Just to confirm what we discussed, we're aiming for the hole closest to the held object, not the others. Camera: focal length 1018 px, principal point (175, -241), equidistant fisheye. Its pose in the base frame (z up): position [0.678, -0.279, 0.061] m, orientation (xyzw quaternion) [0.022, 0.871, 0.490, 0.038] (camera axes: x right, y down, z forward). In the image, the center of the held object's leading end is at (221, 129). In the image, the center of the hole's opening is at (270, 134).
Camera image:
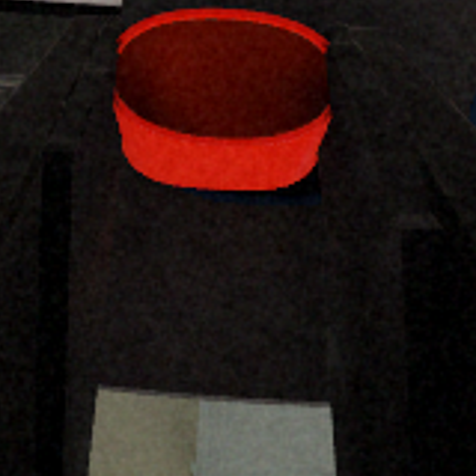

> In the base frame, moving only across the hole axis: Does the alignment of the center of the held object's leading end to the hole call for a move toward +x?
No
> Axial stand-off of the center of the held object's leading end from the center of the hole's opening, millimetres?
Hard to tell from nearly end-on: probably 0 to 15 mm. A look from the side would help.
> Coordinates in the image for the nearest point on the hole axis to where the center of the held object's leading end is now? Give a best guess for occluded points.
(267, 129)
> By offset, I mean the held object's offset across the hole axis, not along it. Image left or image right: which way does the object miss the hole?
Image left
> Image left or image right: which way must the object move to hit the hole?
Image right
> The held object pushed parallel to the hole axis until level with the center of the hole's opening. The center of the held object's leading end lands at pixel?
(225, 133)
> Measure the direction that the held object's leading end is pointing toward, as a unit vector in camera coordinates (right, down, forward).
[0.03, 0.52, 0.85]
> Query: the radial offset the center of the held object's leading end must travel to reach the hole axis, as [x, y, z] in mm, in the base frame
[-6.1, -0.8, 0.1]
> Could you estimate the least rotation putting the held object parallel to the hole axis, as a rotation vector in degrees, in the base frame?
[0, 0, 10]
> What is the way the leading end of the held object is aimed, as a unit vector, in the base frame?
[0.04, 1.00, 0.01]
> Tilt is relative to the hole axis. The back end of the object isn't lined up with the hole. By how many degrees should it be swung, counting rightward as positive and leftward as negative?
-10°
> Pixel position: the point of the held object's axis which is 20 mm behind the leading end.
(223, 97)
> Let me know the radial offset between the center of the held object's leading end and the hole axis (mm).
6.2
